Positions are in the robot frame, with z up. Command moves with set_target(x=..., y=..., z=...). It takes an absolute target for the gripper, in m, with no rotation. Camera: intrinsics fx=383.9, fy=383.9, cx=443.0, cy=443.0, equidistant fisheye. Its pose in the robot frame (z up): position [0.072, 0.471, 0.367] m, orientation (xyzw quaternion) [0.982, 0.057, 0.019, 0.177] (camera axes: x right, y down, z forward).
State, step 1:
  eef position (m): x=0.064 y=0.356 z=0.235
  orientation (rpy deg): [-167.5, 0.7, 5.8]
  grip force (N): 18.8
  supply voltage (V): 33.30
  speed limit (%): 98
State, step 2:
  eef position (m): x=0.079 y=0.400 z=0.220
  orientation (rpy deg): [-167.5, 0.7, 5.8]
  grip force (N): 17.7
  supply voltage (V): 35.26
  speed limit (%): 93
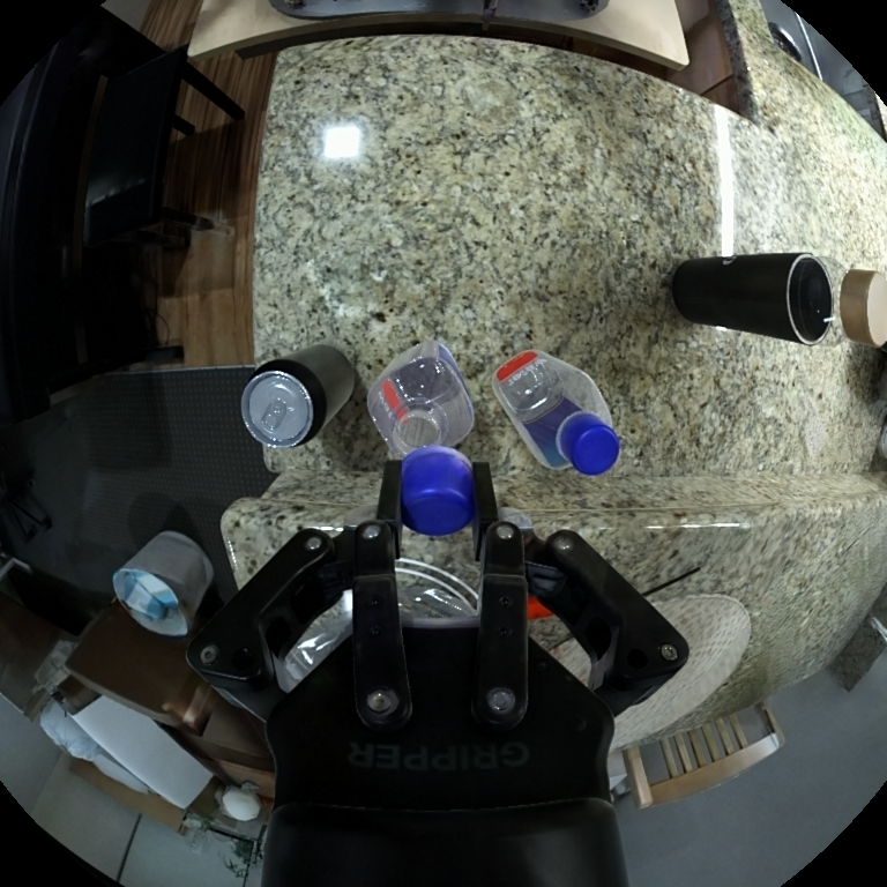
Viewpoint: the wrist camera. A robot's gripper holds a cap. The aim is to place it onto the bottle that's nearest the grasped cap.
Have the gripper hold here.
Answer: set_target(x=0.079, y=0.400, z=0.220)
